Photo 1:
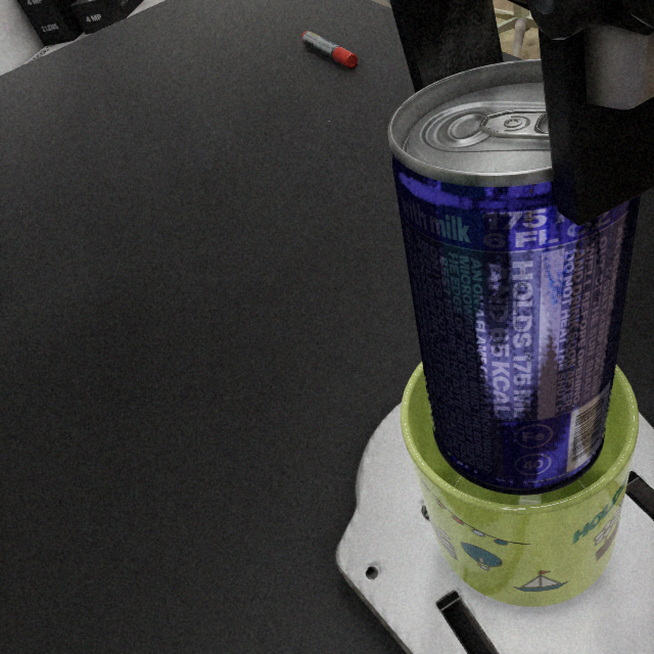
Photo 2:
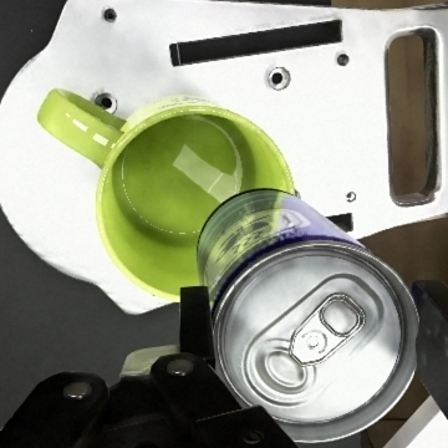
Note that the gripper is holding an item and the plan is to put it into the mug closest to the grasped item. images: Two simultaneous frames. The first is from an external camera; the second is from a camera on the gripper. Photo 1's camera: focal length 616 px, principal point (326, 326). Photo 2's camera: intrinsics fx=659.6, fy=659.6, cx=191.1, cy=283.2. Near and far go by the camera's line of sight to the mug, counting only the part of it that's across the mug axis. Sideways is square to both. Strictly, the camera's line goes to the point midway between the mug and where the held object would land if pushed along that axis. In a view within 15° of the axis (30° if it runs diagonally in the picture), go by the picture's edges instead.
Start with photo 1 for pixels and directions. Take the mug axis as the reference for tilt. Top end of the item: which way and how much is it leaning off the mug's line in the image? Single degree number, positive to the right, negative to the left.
2°

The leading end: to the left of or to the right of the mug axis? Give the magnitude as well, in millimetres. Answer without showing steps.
0 mm

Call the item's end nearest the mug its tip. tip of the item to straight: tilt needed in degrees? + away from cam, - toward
+5°

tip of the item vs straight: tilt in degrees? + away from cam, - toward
-5°

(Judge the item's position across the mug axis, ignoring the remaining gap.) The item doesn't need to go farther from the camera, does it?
Yes, it does.

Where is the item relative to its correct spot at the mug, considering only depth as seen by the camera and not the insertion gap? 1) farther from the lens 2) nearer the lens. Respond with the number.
2
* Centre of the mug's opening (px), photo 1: (512, 405)
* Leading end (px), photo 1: (515, 424)
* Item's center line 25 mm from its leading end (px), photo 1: (514, 370)
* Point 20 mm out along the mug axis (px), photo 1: (510, 373)
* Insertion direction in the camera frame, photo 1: [0.25, 0.66, 0.70]
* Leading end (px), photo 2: (262, 253)
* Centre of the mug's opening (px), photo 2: (196, 209)
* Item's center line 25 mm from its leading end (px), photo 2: (270, 268)
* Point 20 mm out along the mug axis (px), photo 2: (201, 221)
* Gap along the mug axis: 28 mm
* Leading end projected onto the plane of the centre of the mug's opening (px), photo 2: (250, 235)
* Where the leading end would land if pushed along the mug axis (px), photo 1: (518, 467)

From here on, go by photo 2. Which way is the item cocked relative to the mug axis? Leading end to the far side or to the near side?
Far side

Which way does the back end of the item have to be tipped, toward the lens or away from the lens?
Away from the lens
